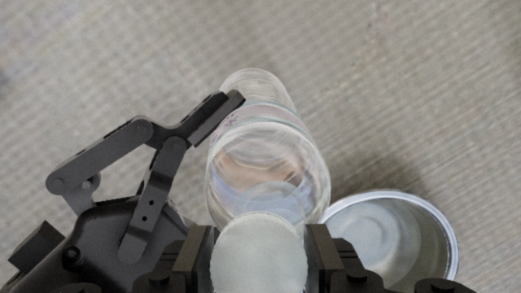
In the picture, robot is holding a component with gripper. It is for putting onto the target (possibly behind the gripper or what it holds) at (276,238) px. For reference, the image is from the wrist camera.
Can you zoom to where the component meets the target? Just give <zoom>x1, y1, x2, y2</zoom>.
<zoom>180, 103, 370, 293</zoom>
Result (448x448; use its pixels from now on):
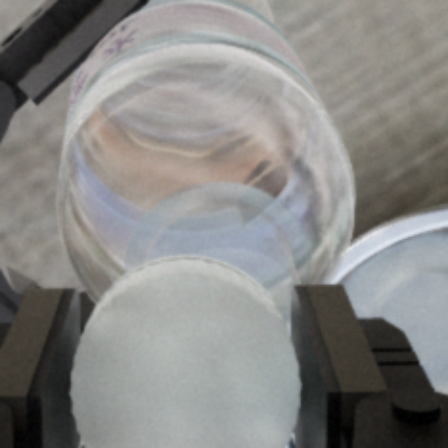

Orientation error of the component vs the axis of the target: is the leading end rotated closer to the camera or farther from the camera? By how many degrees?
Farther, 20.4°

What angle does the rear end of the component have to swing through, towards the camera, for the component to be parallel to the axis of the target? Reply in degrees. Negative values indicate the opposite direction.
-20.4

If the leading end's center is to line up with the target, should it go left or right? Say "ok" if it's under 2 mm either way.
Right

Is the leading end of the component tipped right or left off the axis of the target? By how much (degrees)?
Right, 1.7°

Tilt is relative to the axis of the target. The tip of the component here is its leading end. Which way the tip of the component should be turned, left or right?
It should be turned to the left.

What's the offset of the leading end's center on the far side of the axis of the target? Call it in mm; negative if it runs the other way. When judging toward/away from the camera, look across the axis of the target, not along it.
-2

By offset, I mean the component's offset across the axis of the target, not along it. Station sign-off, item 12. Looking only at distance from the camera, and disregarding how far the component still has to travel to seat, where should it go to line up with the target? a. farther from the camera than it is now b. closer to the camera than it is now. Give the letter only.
a
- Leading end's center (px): [186, 364]
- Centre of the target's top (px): [226, 320]
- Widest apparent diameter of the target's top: 163 px
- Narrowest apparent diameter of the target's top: 143 px
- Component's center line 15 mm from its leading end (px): [183, 389]
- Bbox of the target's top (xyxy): [145, 246, 307, 390]
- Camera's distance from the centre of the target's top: 17.4 cm
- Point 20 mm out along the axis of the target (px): [240, 394]
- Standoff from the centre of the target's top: 13 mm
